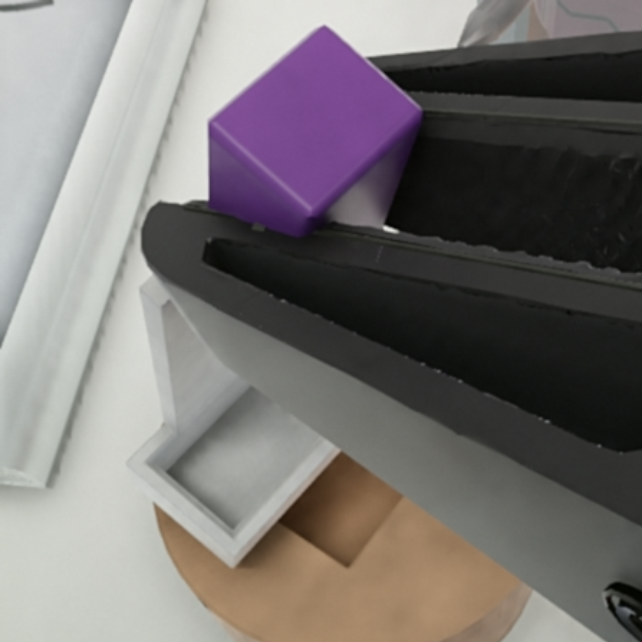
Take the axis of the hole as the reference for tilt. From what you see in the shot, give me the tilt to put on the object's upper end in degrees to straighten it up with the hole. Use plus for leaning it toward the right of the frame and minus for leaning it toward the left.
-9°
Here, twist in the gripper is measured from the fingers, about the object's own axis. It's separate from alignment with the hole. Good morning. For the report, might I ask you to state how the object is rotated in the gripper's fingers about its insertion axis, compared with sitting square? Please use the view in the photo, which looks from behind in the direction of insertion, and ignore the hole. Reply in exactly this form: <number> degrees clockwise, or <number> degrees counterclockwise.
5 degrees clockwise
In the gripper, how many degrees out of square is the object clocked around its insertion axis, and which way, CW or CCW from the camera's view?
5° CW
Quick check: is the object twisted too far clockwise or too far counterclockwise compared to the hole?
clockwise
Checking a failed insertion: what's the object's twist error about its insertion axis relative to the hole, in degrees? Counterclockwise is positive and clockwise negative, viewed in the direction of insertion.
-3°
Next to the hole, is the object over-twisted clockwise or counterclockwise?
clockwise
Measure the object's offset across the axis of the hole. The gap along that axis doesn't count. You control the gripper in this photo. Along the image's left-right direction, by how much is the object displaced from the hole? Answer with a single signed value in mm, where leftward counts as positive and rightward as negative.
+18 mm
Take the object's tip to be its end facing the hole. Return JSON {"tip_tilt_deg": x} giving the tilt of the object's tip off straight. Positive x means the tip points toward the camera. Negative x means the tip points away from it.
{"tip_tilt_deg": -15}
